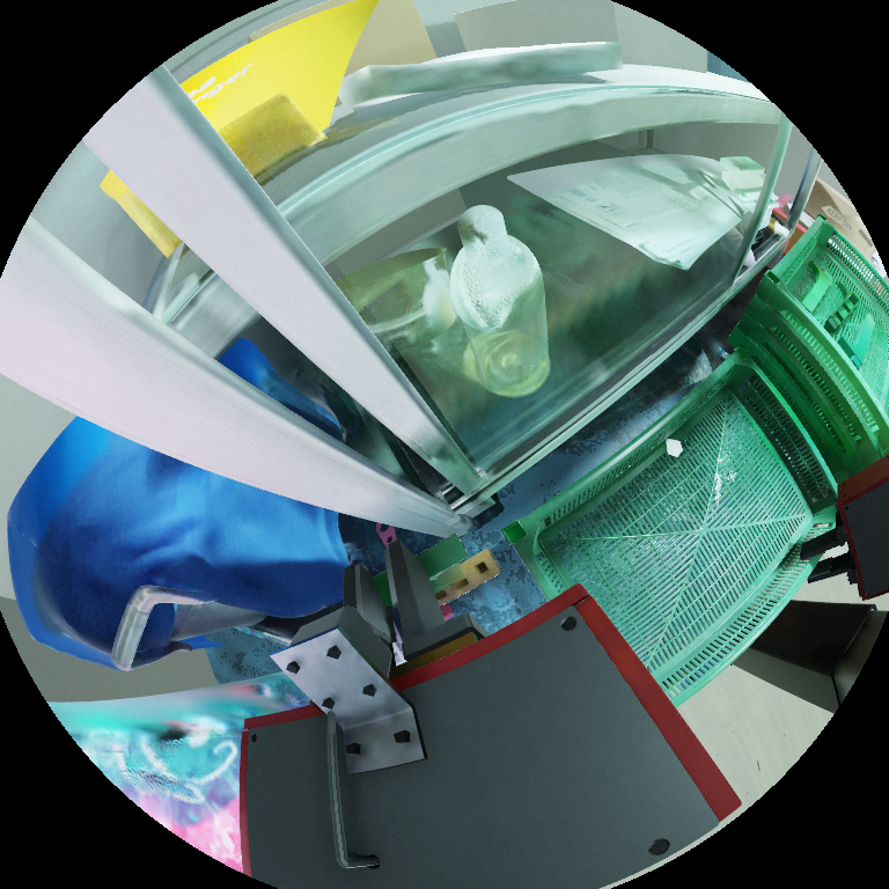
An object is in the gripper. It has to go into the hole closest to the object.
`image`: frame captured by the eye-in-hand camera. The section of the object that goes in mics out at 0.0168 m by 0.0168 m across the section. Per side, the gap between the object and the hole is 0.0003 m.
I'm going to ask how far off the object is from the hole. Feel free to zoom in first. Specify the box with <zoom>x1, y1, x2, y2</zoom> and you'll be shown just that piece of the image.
<zoom>380, 530, 500, 650</zoom>
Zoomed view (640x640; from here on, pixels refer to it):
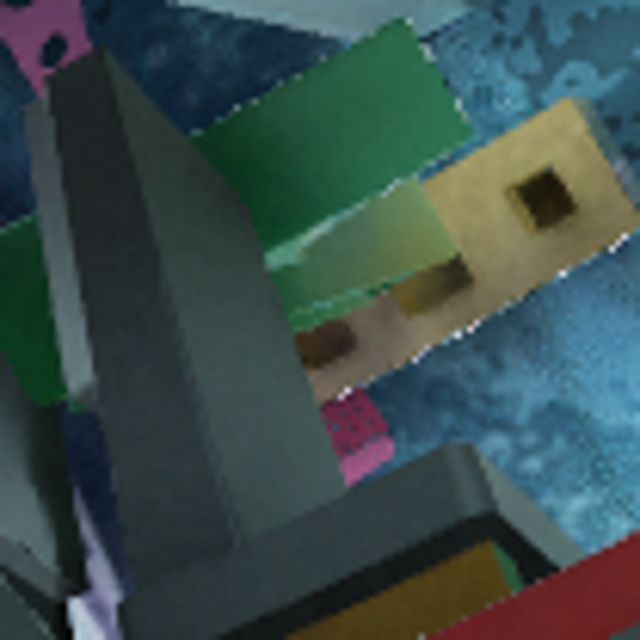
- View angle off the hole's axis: 14°
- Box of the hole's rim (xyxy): [370, 214, 476, 320]
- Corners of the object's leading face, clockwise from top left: [346, 216], [416, 176], [457, 246], [386, 285]
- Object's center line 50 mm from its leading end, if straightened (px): [331, 244]

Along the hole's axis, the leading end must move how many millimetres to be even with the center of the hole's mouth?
Unclear when looking along the axis: about 0 to 29 mm. A side view would settle it.
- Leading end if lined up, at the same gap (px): [395, 275]
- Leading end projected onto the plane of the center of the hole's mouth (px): [428, 226]

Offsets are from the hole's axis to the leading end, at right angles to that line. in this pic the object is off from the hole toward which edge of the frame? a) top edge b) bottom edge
a
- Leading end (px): [401, 231]
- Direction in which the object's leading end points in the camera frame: [0.20, 0.34, 0.92]
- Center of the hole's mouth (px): [422, 267]

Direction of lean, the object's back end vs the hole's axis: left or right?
Right
